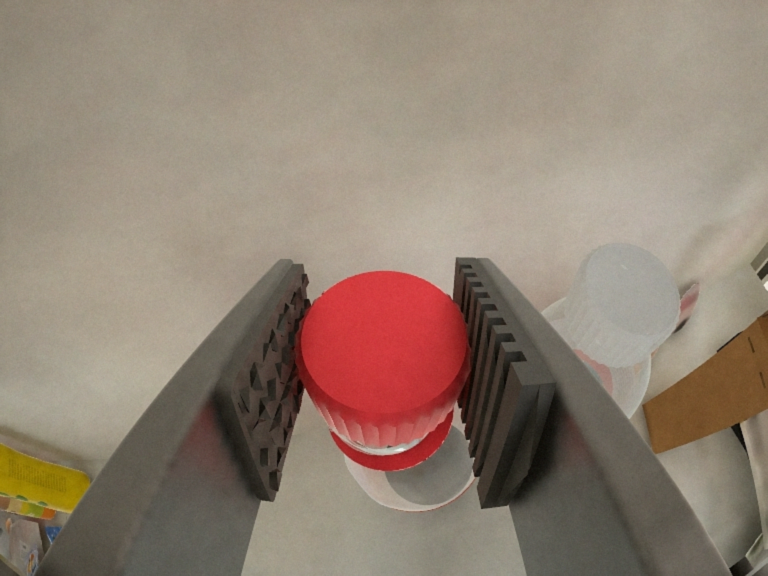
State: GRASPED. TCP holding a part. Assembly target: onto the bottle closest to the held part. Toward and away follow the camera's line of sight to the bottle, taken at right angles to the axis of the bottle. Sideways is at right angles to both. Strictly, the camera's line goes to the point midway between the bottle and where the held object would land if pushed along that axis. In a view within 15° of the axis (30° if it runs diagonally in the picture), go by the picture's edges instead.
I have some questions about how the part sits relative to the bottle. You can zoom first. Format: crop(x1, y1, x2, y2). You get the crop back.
crop(280, 290, 500, 510)
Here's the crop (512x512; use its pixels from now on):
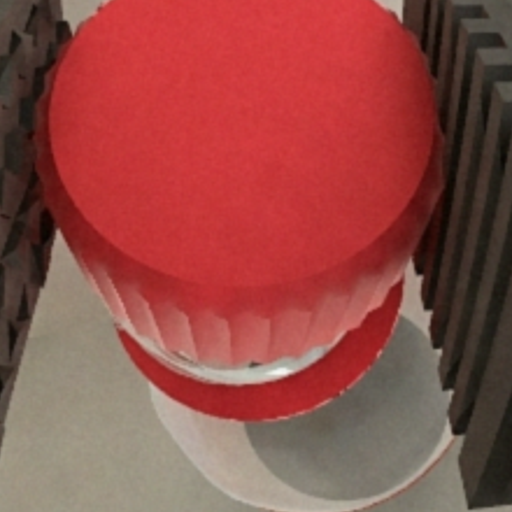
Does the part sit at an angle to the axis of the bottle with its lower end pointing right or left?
left
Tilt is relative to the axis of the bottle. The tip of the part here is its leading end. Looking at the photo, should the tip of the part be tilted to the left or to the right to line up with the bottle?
To the right.
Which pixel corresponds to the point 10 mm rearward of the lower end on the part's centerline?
(242, 144)
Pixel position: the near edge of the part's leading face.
(336, 344)
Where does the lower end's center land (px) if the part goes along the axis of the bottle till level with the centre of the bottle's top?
(250, 211)
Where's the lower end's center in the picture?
(242, 198)
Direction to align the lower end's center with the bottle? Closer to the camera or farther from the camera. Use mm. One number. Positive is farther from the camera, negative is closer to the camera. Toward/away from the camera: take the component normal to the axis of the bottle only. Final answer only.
-1
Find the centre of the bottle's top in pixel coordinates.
(225, 232)
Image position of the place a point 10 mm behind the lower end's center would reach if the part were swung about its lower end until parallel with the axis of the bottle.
(218, 154)
